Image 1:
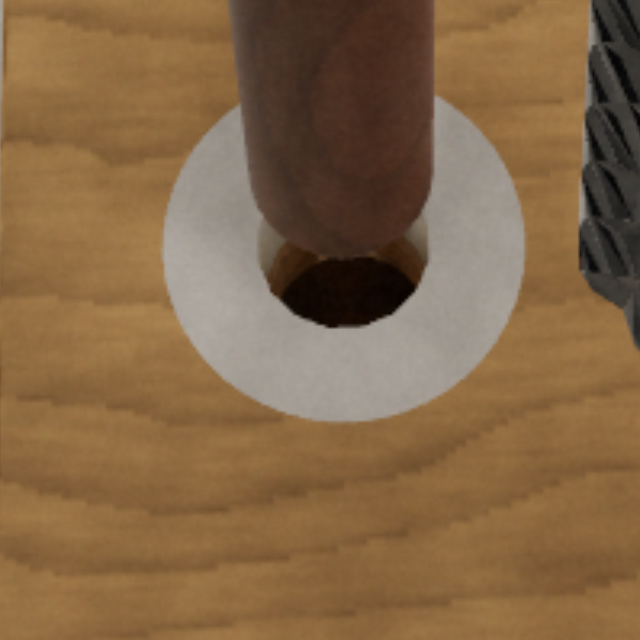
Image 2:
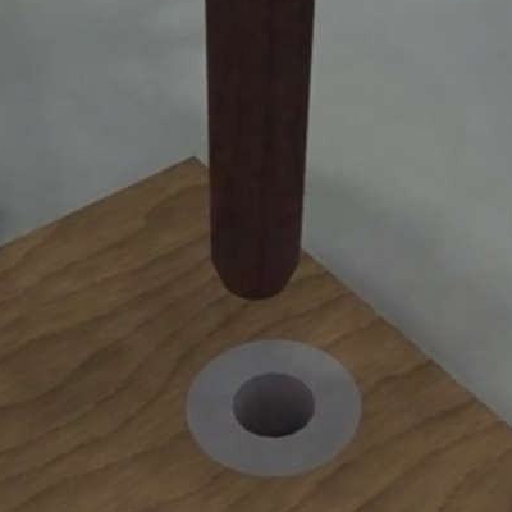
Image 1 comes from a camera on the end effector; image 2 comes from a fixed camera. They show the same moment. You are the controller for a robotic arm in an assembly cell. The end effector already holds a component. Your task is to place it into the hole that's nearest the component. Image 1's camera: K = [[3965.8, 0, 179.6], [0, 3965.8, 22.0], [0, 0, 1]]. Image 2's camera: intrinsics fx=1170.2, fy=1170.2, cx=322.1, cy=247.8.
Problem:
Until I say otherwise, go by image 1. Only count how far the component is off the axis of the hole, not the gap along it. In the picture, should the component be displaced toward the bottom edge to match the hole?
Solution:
No
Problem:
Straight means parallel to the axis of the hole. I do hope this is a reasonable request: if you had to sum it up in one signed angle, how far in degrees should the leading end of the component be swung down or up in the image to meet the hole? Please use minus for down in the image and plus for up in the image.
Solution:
+4°
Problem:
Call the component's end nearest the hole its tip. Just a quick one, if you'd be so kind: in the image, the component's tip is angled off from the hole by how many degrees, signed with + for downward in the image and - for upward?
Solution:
+4°
